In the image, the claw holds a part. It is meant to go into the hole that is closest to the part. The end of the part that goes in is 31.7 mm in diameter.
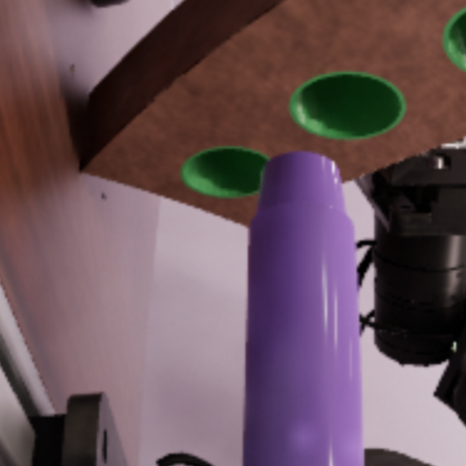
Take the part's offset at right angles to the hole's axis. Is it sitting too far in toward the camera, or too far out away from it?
Too far in toward the camera
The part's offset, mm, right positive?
-17.1 mm
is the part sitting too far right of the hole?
no
